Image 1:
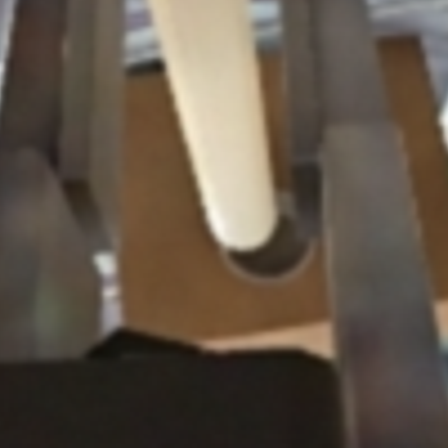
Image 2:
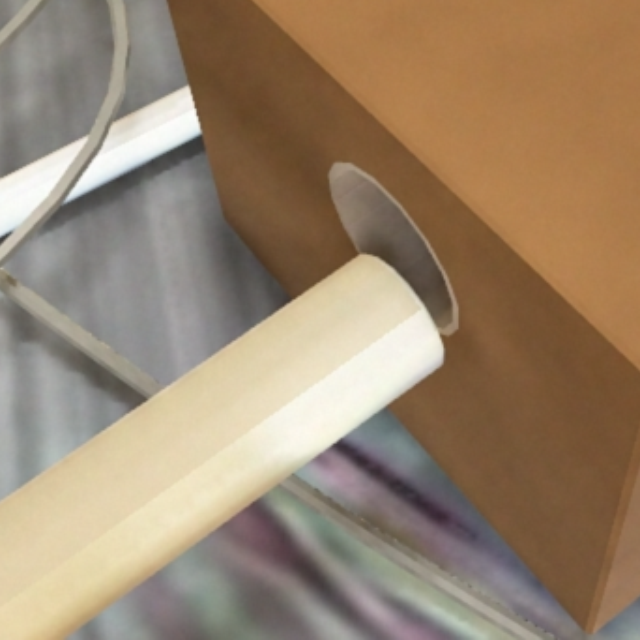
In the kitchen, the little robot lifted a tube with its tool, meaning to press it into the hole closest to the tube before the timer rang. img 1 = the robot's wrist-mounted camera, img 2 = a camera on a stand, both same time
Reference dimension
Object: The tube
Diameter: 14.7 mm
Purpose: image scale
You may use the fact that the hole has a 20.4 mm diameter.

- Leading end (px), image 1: (243,219)
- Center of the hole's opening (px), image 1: (267,235)
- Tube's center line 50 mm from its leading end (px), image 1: (224,126)
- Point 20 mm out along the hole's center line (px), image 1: (262,203)
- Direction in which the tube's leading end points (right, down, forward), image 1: [0.05, 0.45, 0.89]
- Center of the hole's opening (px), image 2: (391,249)
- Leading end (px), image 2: (403,307)
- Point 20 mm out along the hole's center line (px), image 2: (242,351)
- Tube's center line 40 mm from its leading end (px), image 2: (97,523)
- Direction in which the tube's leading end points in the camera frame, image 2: [0.82, -0.53, 0.23]
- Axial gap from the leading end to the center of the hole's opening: 2.3 mm
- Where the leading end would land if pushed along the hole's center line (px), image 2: (420,296)
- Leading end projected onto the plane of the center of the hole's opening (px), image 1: (244,223)
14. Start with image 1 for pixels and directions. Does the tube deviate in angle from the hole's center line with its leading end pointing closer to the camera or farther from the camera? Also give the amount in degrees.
0 degrees
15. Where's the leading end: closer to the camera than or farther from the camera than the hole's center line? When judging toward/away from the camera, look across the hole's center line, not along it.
Farther
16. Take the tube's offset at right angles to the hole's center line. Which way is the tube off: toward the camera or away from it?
Away from the camera, 3.9 mm.
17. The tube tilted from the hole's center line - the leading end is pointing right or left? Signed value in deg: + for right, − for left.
0
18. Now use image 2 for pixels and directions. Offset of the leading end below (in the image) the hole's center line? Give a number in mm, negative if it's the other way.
6.0
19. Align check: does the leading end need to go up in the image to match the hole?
Yes
